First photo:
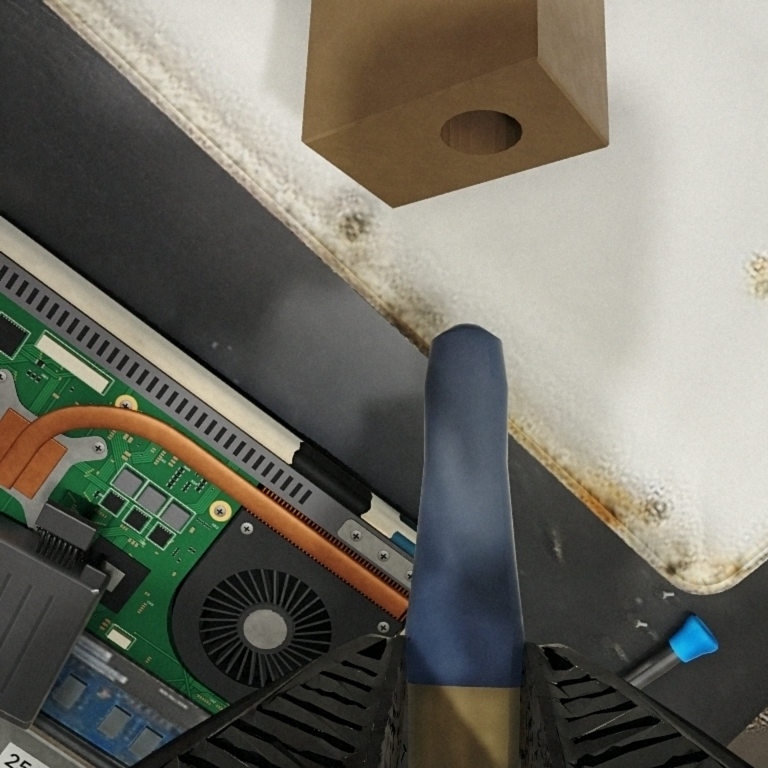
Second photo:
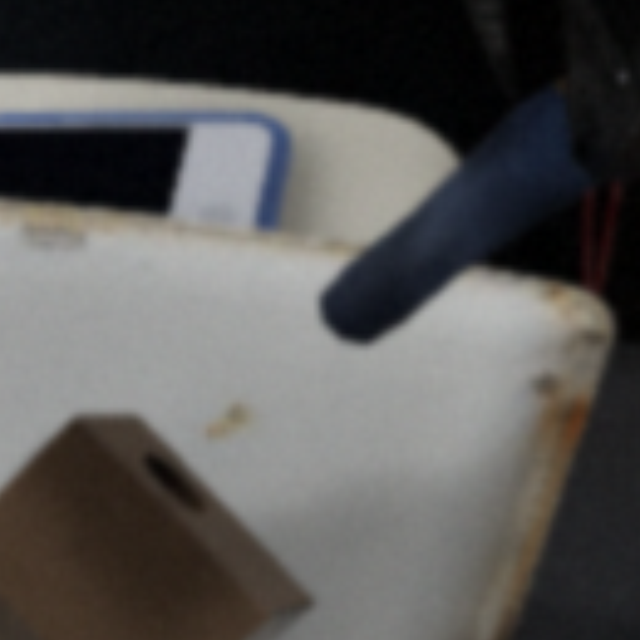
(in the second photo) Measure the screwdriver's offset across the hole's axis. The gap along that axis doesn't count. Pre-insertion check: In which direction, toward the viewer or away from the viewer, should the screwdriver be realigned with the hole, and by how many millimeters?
Away from the viewer, 4.1 mm
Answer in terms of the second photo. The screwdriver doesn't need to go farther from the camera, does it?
Yes, it does.
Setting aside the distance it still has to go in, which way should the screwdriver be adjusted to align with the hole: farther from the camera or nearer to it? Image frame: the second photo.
Farther
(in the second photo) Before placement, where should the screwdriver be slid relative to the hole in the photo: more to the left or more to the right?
It should be slid more to the right.
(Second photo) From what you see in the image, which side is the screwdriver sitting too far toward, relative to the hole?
The left
